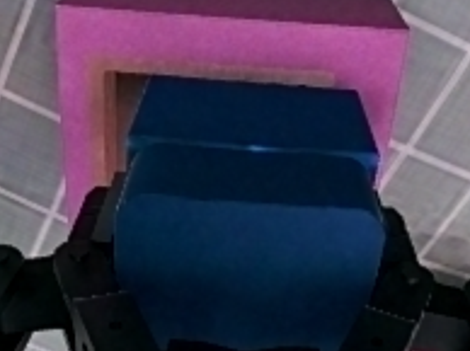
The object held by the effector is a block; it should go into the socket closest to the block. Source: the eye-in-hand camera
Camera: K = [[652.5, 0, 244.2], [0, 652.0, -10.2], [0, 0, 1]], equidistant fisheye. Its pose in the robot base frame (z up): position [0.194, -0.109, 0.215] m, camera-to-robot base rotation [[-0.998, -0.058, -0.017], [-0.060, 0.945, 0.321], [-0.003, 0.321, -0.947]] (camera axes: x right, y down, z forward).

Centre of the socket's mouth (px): [204, 167]
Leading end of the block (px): [245, 171]
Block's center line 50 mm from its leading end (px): [243, 274]
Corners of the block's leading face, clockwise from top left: [149, 72], [359, 89], [330, 253], [145, 240]
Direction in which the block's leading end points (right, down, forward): [0.01, -0.27, 0.96]
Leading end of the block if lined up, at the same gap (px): [203, 179]
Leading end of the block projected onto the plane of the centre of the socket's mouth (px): [245, 159]
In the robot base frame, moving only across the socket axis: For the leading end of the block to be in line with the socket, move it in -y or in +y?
+y
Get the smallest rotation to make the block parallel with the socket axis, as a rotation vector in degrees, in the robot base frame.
[-3, -1, 0]
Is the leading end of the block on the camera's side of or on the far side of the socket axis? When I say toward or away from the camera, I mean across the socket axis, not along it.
Camera's side
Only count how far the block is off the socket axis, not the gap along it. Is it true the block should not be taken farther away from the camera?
No
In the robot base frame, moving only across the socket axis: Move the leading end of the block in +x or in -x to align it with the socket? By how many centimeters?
+x, 1.34 cm
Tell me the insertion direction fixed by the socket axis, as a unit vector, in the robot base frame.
[0.00, 0.00, -1.00]
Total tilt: 3°
